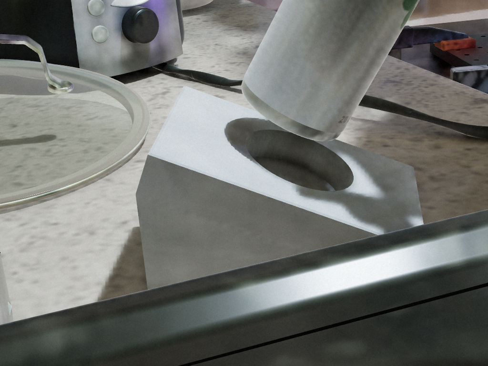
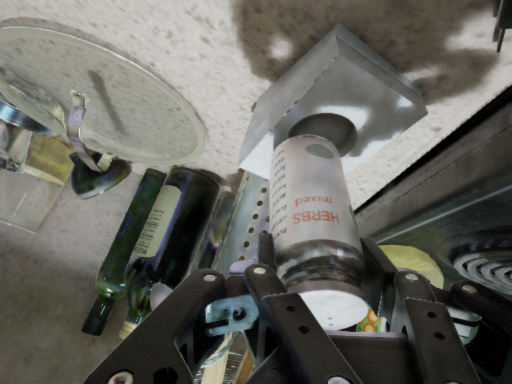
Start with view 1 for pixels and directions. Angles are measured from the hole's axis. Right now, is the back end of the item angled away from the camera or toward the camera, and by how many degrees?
Away from the camera, 5 degrees
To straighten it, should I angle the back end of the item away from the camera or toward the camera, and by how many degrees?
Toward the camera, 5 degrees
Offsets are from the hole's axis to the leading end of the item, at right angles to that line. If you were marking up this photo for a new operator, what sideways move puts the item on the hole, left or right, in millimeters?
Right, 11.4 mm
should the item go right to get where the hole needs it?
yes
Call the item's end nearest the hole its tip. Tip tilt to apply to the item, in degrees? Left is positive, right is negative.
-7°
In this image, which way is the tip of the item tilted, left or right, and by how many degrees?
Left, 7 degrees
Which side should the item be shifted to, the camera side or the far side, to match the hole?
The camera side, 6.1 mm.
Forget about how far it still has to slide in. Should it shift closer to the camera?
Yes
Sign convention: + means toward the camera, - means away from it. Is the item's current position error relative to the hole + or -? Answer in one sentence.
The error is -.
